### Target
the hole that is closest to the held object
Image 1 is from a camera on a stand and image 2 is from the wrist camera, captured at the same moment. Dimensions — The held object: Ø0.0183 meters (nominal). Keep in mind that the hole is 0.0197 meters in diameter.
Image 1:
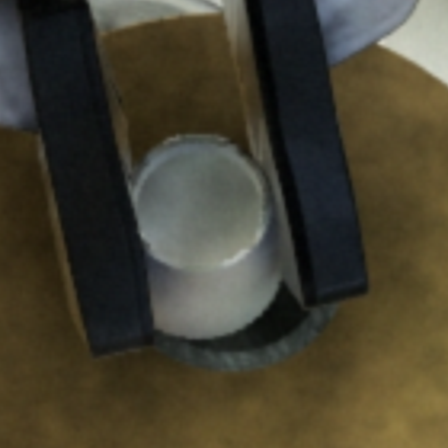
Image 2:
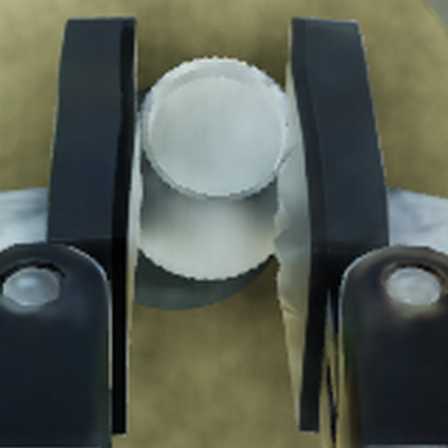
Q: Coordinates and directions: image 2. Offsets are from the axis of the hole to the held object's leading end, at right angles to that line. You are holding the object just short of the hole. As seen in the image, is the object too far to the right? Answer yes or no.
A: Yes
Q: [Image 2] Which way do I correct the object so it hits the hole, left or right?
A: left
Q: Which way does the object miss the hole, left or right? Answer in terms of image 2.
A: right
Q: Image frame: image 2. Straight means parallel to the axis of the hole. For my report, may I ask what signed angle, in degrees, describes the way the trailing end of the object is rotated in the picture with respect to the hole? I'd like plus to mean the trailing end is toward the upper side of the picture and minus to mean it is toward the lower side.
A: +12°
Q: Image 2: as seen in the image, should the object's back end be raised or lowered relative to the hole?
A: it should be lowered.
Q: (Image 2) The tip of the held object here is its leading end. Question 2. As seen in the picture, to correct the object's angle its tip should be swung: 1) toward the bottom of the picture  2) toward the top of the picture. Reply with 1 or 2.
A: 2
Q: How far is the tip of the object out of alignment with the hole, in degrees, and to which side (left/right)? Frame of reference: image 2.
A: 2 degrees, left
